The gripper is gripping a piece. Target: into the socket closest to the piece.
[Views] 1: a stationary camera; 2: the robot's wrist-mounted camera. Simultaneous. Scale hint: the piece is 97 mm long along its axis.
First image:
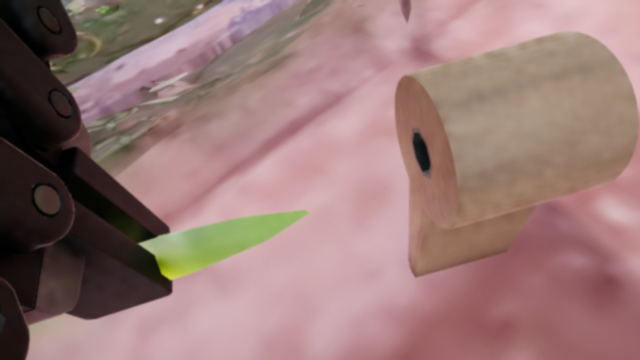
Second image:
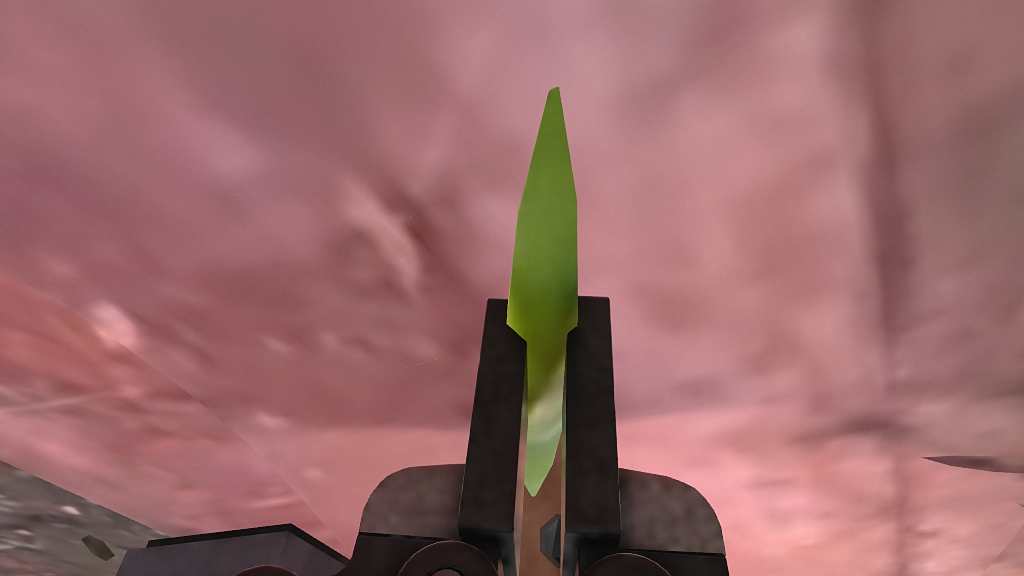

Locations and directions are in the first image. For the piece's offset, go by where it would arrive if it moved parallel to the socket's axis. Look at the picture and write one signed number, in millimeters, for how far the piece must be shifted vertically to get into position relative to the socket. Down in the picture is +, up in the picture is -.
-6.9 mm
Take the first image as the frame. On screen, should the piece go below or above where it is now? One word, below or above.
above
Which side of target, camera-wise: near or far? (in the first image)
Near.
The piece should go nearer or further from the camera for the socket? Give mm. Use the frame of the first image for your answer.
Further, 8.0 mm.
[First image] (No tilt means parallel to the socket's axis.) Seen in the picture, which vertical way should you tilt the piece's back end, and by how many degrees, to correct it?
Up, 2°
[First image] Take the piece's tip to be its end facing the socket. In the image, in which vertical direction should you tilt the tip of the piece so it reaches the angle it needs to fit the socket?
Down
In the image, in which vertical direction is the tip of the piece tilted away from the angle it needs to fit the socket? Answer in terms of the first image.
Up
